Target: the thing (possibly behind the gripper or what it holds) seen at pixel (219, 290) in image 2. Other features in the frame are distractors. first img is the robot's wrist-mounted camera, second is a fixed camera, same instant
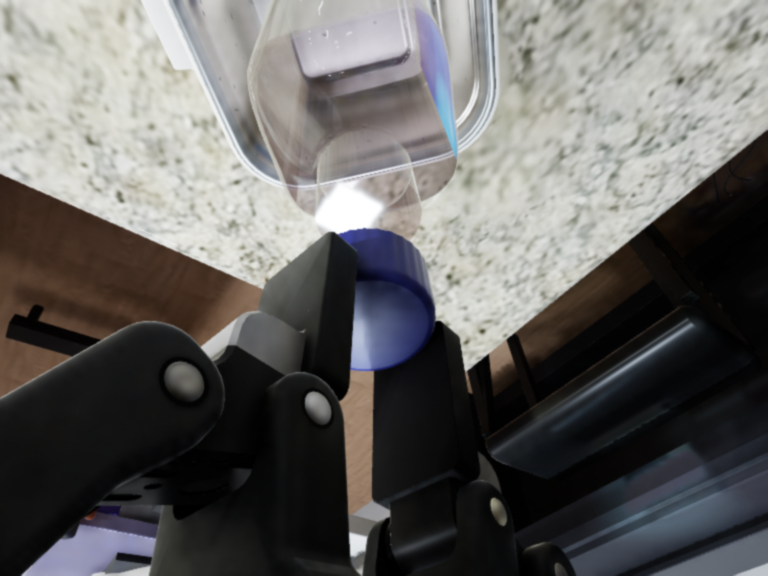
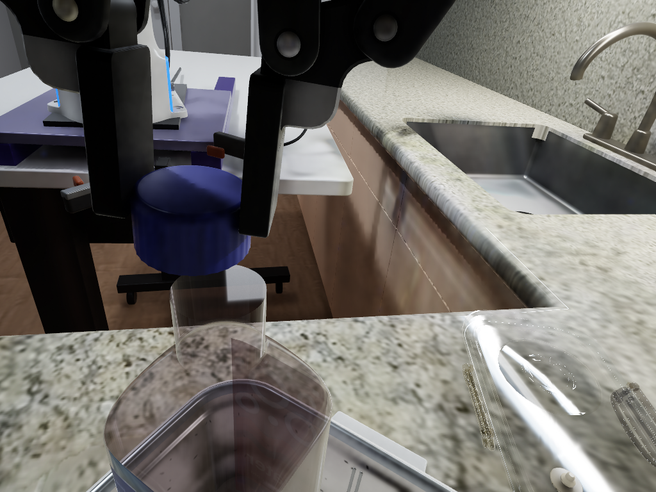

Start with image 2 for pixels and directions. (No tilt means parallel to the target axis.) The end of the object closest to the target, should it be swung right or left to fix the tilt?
It should be swung right.
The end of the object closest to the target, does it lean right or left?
It leans left.
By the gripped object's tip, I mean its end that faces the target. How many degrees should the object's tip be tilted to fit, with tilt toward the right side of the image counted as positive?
2°
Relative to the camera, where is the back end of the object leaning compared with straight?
Toward the camera
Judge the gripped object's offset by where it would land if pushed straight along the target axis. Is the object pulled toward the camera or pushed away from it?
pushed
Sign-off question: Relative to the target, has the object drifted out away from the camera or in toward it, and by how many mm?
Out away from the camera, 12 mm
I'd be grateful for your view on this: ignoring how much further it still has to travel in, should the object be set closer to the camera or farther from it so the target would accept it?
closer
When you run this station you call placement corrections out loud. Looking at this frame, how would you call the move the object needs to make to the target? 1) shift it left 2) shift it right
2
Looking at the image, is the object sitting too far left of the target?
Yes
